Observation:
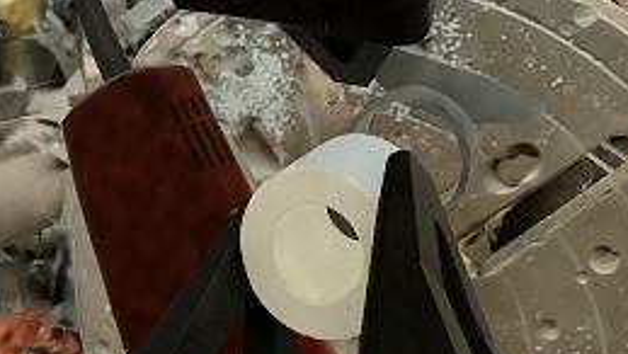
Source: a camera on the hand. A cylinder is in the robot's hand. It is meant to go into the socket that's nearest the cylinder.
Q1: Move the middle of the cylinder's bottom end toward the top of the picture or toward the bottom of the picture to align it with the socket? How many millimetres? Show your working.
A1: Leading end at (362, 201), socket at (403, 159)
Gap along the axis ≈ 33.2 mm
Pushed straight in, it lands at (395, 166)
Its miss has a component of 7.6 px toward the bottom of the picture
Scale that way ≈ 3.29 px/mm
Offset = 7.6 / 3.29 = 2.3 mm
Final answer: up, 2.3 mm

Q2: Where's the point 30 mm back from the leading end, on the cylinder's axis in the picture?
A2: (319, 249)

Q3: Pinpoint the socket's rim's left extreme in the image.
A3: (348, 155)

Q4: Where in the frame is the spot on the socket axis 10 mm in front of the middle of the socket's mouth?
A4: (395, 168)

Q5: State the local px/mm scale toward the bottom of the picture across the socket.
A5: 3.3

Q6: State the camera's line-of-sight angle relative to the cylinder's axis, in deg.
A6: 25 deg

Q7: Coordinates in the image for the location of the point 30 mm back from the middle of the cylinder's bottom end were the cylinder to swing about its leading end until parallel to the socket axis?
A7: (318, 249)

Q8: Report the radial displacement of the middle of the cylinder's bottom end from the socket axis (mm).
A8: 3.5 mm
